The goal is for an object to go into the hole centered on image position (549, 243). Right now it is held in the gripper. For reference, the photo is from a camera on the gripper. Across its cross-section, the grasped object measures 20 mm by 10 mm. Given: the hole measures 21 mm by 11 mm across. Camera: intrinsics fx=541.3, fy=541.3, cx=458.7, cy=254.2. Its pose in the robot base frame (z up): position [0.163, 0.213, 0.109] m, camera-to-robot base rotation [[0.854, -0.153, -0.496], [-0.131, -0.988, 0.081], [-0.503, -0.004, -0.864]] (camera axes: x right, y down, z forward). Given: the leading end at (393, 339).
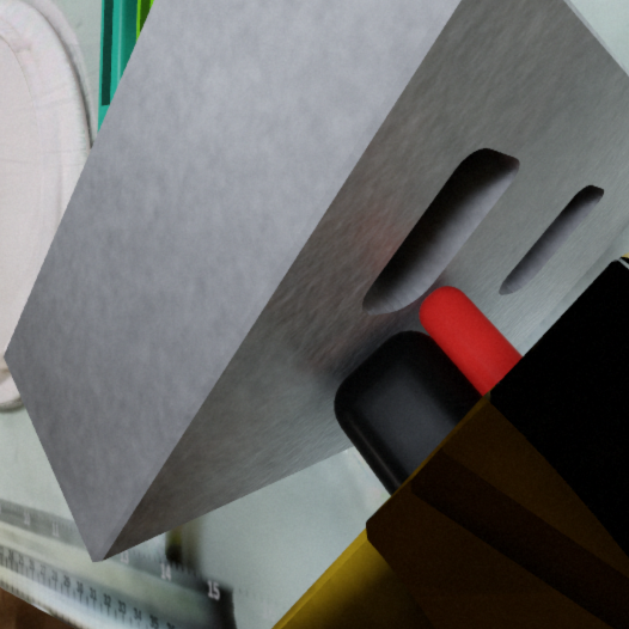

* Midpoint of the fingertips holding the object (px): (494, 495)
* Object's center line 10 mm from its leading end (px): (448, 405)
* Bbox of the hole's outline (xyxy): [498, 184, 604, 295]
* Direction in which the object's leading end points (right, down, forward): [-0.65, -0.68, 0.35]
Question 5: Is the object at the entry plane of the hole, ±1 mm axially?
Yes
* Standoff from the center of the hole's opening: 1 mm
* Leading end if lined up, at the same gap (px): (552, 245)
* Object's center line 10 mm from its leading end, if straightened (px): (447, 406)
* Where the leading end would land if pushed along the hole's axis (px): (390, 335)
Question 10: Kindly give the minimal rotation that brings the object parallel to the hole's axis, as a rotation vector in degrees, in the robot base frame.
[-1, -1, 0]
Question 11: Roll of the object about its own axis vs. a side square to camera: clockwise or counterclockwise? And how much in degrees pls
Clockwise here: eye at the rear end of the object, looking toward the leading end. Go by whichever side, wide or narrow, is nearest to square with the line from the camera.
Counterclockwise, 9°
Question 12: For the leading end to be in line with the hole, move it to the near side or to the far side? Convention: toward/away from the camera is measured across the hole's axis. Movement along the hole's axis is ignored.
Far side
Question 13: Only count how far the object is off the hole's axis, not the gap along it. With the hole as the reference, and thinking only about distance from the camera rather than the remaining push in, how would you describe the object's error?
Closer to the camera than the target
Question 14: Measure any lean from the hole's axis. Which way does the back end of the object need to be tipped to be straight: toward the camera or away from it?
The back end needs to be tipped toward the camera.
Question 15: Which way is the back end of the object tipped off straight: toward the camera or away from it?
The back end is tipped away from the camera.
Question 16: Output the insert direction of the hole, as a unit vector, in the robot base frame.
[-0.63, 0.78, 0.00]
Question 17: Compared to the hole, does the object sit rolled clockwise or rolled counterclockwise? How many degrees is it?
Clockwise, 24°
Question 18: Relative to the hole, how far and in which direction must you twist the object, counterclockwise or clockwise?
Twist it 24° counterclockwise.
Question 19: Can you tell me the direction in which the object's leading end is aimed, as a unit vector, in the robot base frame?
[-0.62, 0.78, 0.03]
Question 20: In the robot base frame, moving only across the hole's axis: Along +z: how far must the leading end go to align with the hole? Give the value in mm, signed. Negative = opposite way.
-25
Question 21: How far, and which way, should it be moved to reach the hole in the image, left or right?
23 mm right
